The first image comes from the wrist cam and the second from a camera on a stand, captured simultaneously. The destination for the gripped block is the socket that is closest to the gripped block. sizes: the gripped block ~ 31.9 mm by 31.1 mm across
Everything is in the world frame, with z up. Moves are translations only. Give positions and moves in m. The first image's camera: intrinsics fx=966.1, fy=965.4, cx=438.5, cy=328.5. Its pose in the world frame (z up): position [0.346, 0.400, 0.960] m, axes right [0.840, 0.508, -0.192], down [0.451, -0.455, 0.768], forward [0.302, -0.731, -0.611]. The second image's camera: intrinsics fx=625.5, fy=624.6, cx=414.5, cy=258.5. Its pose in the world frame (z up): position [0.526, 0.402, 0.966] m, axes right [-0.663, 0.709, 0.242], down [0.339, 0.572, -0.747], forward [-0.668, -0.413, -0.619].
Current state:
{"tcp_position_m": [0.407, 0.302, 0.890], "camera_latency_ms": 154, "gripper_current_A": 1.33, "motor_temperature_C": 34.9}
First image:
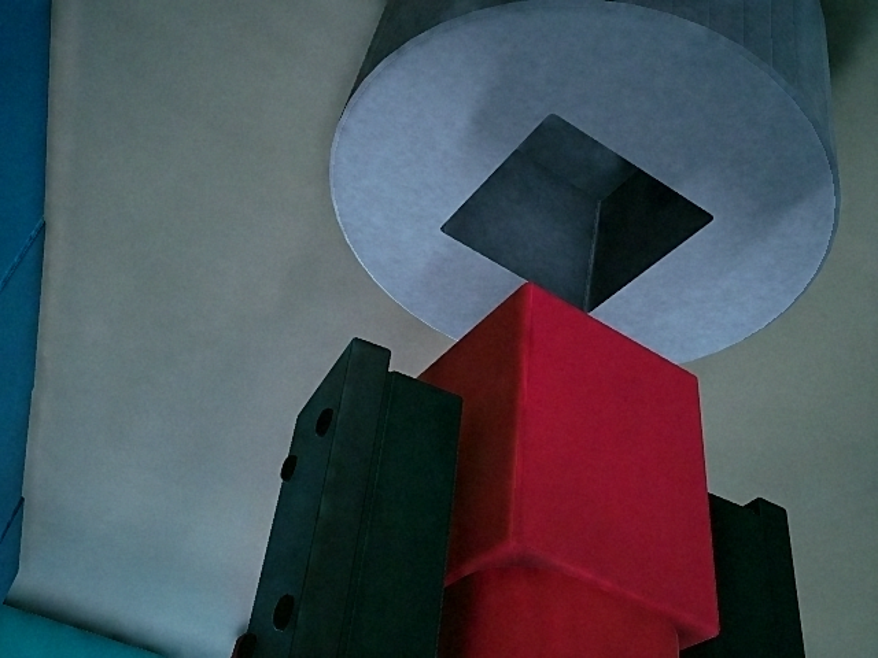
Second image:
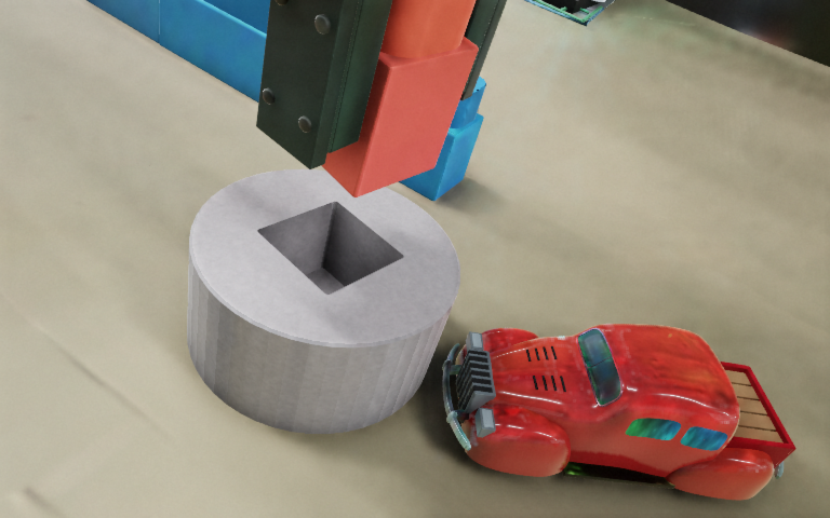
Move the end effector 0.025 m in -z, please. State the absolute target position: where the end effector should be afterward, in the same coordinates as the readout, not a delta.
[0.407, 0.302, 0.865]

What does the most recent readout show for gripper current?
1.33 A
